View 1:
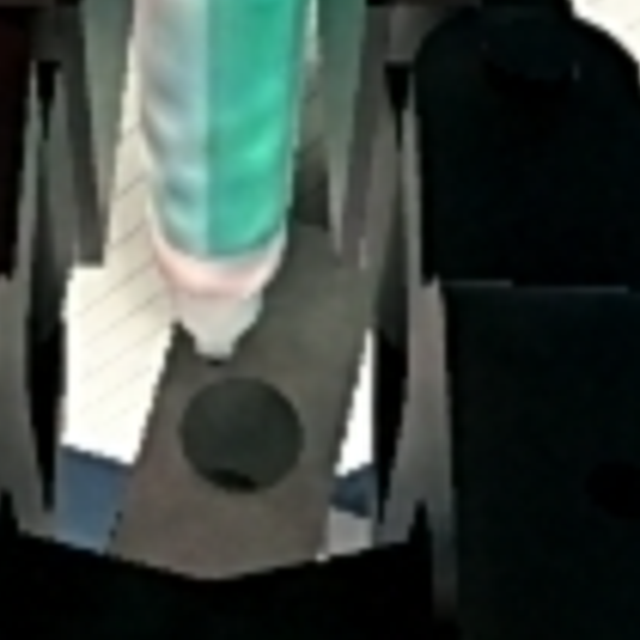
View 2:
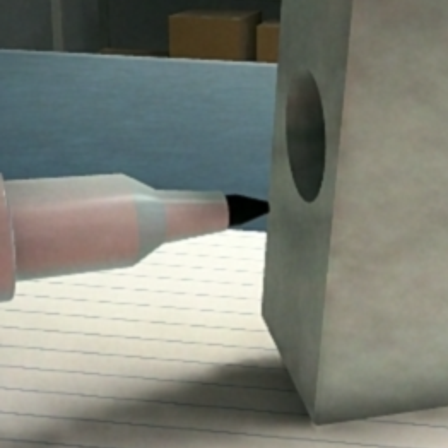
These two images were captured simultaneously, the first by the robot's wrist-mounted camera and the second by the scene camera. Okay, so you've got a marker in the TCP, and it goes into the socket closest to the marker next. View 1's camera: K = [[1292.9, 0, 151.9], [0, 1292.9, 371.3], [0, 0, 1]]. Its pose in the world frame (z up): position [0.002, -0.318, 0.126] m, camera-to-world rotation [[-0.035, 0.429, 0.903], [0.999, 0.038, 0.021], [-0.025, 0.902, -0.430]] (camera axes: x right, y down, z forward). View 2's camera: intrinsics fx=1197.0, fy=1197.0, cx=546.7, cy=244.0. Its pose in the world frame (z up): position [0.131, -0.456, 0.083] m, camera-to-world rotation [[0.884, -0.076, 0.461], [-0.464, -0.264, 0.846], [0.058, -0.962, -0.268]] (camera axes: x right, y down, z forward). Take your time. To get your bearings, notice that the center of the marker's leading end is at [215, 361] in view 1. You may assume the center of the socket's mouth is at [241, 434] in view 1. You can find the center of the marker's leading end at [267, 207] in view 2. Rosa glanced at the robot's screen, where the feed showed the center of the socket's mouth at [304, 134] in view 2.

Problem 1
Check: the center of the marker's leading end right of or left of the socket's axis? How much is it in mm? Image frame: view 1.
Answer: 5.9 mm left
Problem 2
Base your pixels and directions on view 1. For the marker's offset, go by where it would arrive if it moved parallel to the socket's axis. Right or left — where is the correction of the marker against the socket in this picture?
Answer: Right
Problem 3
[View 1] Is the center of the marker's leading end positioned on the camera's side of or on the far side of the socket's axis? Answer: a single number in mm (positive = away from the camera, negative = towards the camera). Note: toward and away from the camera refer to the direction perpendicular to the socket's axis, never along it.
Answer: 7.6
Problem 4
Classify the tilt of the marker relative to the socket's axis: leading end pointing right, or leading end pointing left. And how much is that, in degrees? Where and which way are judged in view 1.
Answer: 4° right
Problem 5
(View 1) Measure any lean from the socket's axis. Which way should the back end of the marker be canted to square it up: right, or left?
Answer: It should be canted right.
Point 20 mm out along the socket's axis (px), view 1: [256, 376]
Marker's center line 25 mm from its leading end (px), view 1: [216, 274]
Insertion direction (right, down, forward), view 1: [-0.04, 0.43, 0.90]
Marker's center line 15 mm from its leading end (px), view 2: [151, 218]
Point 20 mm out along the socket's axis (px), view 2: [151, 139]
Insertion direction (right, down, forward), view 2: [0.88, -0.08, 0.46]
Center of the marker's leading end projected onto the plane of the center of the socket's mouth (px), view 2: [314, 204]
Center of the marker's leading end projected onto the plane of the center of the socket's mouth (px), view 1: [212, 379]
